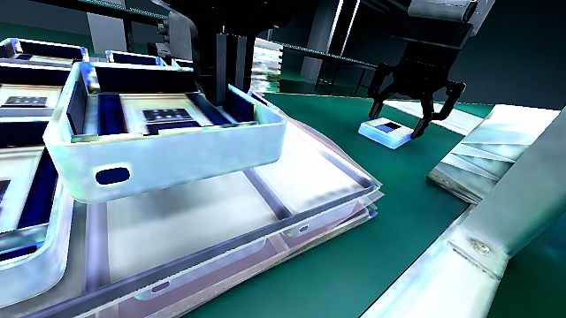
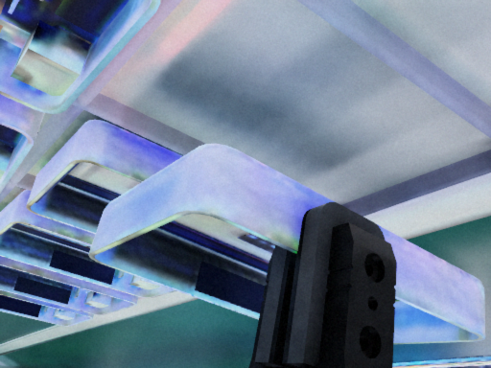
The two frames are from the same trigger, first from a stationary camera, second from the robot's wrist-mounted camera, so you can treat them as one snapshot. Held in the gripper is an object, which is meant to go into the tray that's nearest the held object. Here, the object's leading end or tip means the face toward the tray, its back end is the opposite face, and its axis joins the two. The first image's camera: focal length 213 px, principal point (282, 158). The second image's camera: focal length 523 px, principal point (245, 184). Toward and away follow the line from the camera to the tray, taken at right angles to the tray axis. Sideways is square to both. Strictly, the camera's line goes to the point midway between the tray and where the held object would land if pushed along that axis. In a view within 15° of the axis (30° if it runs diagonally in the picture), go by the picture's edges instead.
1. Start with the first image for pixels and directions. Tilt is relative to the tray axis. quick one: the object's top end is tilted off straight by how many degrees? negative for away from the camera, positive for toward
-2°

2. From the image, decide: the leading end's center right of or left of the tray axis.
Left

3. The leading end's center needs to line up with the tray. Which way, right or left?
Right

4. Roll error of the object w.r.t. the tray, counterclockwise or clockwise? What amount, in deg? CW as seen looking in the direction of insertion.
Counterclockwise, 1°

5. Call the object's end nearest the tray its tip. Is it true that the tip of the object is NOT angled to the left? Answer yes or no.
yes

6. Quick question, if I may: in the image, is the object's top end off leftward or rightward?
It is off 3° leftward.

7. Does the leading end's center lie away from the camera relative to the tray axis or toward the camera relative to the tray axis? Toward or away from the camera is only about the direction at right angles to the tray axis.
Toward
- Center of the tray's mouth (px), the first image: (183, 169)
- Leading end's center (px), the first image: (170, 124)
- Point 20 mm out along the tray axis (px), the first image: (183, 141)
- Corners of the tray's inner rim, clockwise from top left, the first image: (98, 132), (214, 127), (289, 216), (96, 288)
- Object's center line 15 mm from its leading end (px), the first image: (167, 94)
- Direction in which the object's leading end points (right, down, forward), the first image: [-0.15, 0.86, 0.49]
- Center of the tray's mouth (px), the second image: (301, 132)
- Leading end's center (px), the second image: (295, 241)
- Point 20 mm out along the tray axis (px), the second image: (296, 186)
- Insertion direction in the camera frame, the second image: [0.12, -0.88, 0.46]
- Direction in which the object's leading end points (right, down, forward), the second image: [0.18, -0.88, 0.44]
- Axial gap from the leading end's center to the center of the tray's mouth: 34.3 mm
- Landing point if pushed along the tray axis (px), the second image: (302, 149)
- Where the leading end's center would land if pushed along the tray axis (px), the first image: (173, 178)

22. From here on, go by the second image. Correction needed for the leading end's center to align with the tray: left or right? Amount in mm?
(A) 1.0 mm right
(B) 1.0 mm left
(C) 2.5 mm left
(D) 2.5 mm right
B

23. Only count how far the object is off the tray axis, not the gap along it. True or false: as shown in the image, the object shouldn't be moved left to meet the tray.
False
